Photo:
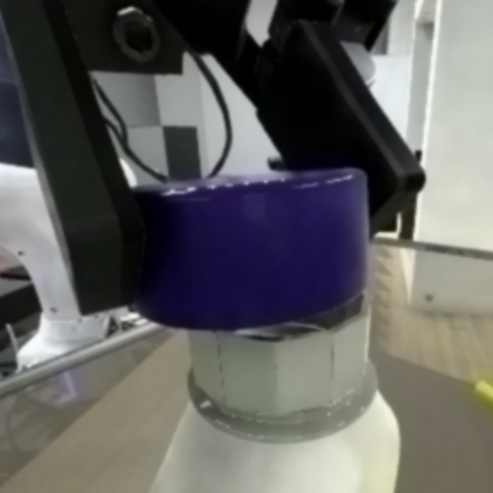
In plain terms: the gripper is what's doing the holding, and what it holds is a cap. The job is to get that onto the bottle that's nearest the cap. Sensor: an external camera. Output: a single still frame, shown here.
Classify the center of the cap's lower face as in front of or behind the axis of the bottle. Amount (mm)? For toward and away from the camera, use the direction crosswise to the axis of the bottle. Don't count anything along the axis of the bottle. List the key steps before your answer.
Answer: Bottom at (248, 283), bottle at (278, 295)
Gap along the axis ≈ 4.9 mm
Pushed straight on, it lands at (250, 308)
Its miss has a component of 11.0 px toward the viewer
Scale that way ≈ 2.06 px/mm
Offset = 11.0 / 2.06 = 5.3 mm
Answer: in front, 5.3 mm

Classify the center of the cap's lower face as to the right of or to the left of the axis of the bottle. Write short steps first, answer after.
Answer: Bottom at (248, 283), bottle at (278, 295)
Gap along the axis ≈ 4.9 mm
Pushed straight on, it lands at (250, 308)
Its miss has a component of 28.6 px to the left
Scale that way ≈ 5.29 px/mm
Offset = 28.6 / 5.29 = 5.4 mm
Answer: left

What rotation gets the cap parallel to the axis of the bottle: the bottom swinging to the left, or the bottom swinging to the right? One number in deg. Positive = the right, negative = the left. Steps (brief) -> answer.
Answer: Bottom at (248, 283)
10 mm back along its center line: (242, 226)
If it were straight, that would be at (244, 226)
The difference has a component of 2.8 px to the left
At about 6.0 px/mm, that's 2.8 / 6.0 = 0.5 mm
Its tail end leans asin(0.5 / 10) = 3° that way, so its bottom points to the right
Answer: -3

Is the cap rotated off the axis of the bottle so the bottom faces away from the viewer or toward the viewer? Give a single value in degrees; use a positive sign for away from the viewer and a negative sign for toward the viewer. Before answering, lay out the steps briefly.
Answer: If it were straight, the cap would be seen about 70° from end-on
It's seen about 73° from end-on
Its tail end leans 73 - 70 = 3° away from the viewer, so its bottom points toward the viewer
Answer: -3
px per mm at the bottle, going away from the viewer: 1.9
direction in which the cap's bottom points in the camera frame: [0.08, 0.93, 0.35]
